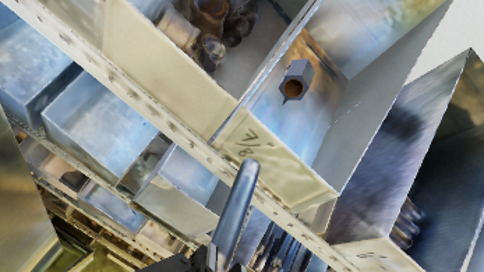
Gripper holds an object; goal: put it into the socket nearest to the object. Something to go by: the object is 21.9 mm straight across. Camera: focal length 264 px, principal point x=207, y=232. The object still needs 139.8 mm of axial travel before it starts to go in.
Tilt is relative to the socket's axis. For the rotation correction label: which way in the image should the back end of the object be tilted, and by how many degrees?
Left, 3°

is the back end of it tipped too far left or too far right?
right

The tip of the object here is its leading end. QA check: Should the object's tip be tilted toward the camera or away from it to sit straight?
The tip should be tilted 8° toward the camera.

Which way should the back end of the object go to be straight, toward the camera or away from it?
Away from the camera, by 8°.

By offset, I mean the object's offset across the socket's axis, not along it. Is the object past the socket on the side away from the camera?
No

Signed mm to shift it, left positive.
-9 mm

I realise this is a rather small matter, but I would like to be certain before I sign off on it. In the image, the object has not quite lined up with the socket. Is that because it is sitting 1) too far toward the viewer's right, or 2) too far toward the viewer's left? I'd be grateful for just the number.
2

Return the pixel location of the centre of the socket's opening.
x=293, y=88

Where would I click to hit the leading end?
x=251, y=165

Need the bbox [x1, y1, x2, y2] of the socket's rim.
[284, 79, 302, 96]

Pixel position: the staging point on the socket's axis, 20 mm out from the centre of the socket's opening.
x=288, y=98

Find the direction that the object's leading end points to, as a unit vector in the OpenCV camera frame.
[0.32, -0.80, 0.50]

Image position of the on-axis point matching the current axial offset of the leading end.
x=258, y=172

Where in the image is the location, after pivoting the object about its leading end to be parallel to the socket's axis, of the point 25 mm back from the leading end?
x=243, y=184
